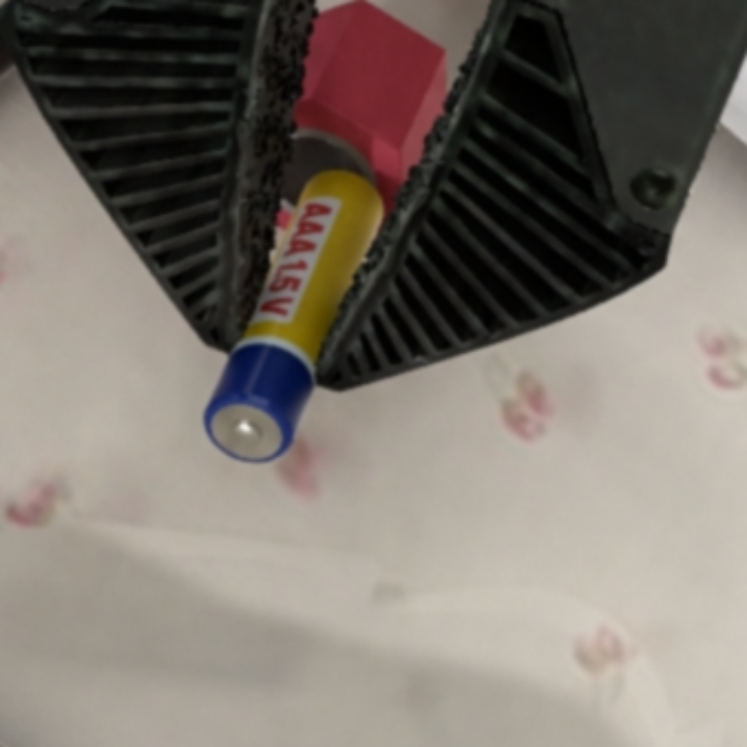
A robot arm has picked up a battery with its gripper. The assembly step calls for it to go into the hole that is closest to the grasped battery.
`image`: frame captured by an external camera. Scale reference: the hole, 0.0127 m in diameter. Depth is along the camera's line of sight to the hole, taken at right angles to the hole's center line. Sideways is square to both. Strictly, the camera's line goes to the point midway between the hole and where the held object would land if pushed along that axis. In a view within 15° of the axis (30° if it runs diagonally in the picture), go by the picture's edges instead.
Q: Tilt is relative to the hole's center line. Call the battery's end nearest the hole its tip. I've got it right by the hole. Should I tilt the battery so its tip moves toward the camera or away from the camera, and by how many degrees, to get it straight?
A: Tip toward the camera, 4.0°
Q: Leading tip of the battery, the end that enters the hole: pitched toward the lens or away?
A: Away
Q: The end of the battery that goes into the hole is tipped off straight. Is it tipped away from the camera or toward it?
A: away
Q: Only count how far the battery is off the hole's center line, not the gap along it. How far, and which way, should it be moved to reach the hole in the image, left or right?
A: 4 mm left
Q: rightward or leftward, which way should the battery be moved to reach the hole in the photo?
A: leftward
